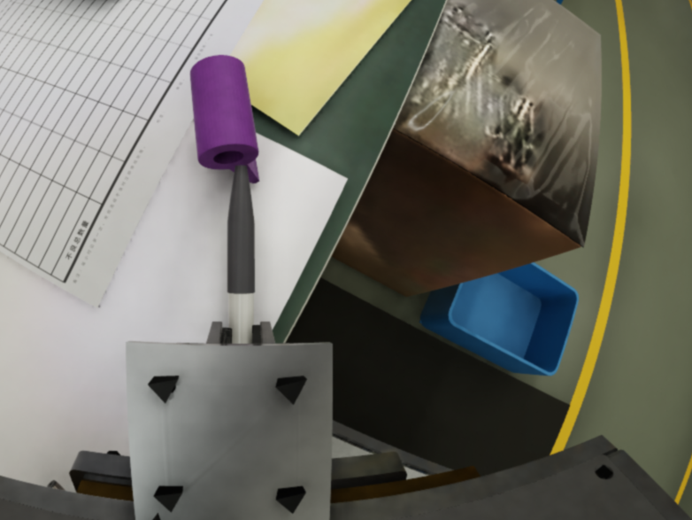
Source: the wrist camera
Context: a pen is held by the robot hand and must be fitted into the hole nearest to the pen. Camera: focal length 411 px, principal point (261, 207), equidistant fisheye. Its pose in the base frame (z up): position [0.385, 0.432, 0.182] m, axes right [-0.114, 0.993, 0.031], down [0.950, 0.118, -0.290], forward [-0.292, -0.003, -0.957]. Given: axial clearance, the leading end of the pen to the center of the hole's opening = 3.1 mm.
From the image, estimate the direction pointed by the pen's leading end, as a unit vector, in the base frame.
[-0.97, -0.12, 0.21]
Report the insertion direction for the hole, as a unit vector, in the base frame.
[-0.97, -0.26, 0.00]
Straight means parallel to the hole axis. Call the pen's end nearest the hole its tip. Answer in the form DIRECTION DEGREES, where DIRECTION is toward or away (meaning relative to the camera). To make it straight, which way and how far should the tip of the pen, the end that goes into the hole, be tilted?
away 12
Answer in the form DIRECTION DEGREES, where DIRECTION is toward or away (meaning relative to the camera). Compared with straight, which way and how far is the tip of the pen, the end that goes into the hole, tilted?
toward 12
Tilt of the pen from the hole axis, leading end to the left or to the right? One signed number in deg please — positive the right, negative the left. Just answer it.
+8
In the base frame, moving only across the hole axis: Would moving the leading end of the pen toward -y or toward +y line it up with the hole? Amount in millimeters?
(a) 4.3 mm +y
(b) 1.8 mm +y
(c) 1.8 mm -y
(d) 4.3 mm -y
d
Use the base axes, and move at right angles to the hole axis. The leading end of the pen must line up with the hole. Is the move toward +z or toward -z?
+z
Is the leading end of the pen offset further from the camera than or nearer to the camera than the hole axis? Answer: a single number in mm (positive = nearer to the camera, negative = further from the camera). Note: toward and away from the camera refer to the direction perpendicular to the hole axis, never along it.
-2.2
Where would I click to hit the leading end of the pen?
(241, 165)
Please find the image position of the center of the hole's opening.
(228, 157)
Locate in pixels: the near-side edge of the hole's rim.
(227, 151)
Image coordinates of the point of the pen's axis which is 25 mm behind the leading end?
(240, 229)
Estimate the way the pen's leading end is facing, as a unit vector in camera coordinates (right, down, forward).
[0.00, -1.00, 0.08]
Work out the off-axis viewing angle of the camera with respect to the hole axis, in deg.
66 deg
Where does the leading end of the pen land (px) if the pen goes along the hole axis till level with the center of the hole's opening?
(239, 158)
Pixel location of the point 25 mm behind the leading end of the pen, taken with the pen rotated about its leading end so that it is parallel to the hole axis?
(250, 227)
